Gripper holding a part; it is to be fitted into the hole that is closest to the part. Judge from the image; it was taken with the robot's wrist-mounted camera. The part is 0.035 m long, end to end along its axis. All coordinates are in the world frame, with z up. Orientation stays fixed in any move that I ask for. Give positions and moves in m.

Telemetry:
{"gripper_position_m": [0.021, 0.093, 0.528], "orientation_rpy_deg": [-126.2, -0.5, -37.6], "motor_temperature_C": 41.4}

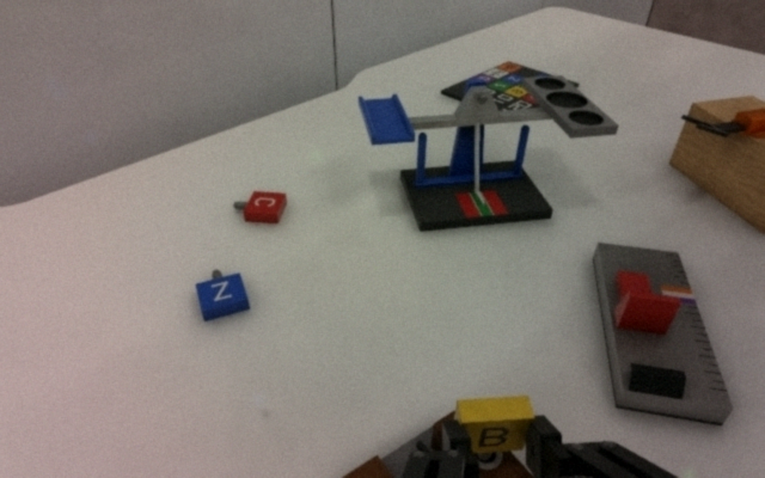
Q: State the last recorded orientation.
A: [-126.2, -0.5, -37.6]
